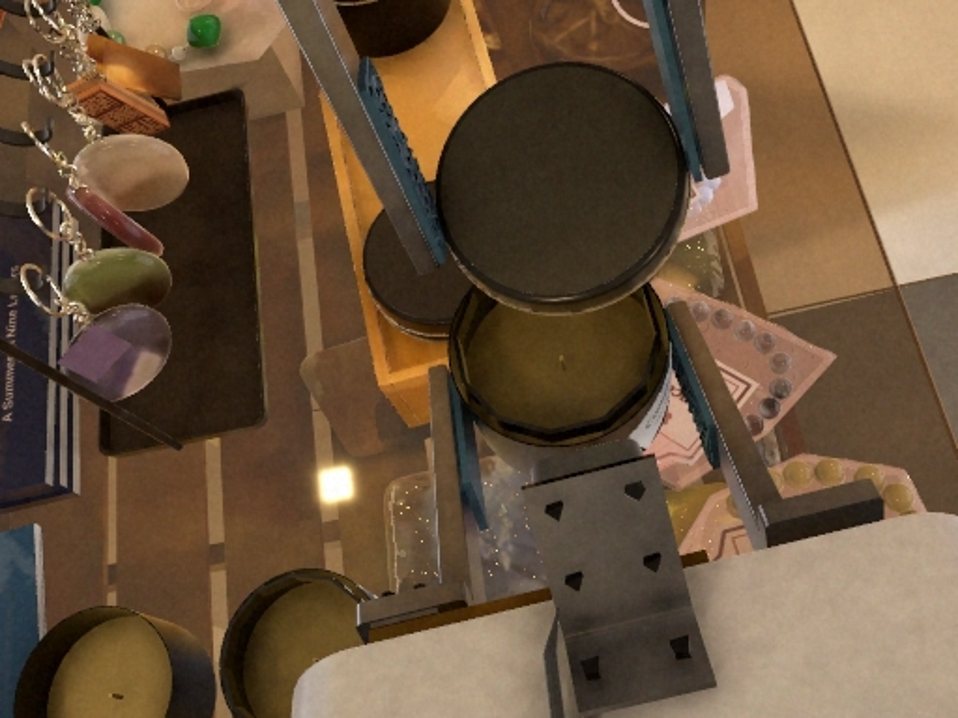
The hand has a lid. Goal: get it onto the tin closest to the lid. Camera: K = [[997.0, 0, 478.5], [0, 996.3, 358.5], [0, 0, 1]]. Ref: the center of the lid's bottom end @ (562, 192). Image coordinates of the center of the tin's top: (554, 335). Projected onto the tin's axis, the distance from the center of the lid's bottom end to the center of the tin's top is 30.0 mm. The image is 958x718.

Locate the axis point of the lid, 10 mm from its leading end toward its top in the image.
(556, 179)
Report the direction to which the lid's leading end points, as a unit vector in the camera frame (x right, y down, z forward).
[0.23, 0.17, 0.96]
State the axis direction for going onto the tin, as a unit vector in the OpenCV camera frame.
[0.18, 0.38, 0.91]
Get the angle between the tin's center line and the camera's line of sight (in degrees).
24.9°
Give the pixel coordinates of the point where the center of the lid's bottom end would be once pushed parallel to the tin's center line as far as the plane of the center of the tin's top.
(572, 247)
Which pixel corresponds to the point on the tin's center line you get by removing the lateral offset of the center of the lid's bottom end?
(541, 287)
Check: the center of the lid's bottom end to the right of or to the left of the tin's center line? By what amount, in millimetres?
Right, 11 mm
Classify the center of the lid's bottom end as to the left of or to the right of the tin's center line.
Right
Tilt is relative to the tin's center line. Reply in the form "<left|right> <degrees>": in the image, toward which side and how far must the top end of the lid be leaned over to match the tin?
right 5.3
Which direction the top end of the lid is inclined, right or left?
It is inclined to the left.
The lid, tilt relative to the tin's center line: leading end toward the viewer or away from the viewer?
Away
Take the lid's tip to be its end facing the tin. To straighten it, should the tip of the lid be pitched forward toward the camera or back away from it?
The tip should be pitched forward toward the camera.
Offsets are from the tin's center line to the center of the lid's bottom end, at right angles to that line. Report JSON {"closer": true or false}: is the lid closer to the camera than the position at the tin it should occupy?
{"closer": false}
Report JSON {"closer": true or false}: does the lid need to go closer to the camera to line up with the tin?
{"closer": true}
